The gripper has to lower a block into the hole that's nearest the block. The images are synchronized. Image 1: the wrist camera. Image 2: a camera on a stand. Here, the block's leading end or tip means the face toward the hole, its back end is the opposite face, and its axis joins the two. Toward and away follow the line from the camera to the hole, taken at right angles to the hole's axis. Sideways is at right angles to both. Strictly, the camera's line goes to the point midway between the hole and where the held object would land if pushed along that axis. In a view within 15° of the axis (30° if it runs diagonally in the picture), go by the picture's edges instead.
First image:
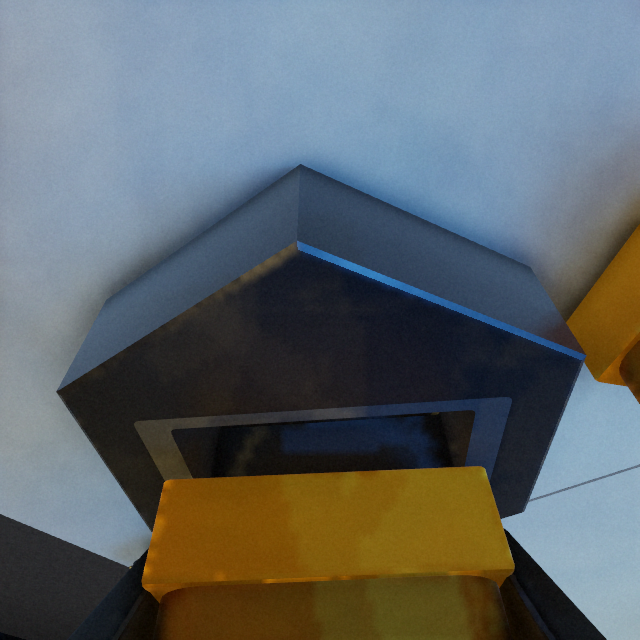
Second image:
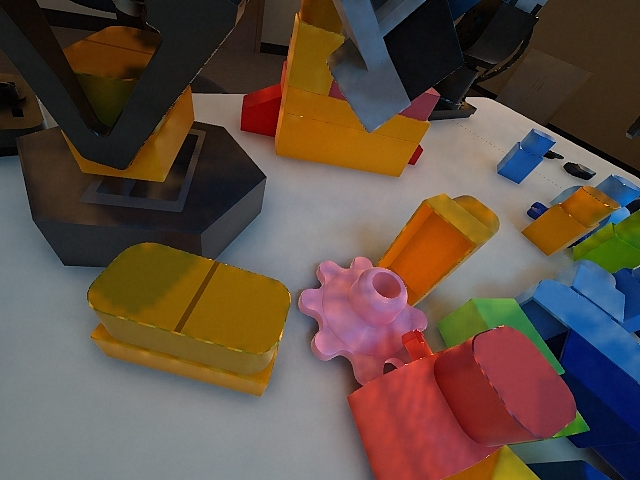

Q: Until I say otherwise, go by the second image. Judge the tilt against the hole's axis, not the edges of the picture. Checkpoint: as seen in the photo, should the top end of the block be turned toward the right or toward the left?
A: right
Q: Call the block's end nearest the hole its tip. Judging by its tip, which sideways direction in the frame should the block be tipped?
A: Left
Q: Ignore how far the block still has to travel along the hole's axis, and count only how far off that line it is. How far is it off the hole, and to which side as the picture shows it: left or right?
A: 2.0 mm to the left
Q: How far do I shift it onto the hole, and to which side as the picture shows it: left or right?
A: 2.0 mm to the right
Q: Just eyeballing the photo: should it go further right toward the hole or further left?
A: It should go further right.
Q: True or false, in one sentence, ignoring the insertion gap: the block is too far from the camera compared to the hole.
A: True, it is too far from the camera.
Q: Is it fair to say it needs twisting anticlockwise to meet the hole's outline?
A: Yes
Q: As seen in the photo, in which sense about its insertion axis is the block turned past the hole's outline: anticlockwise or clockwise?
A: clockwise
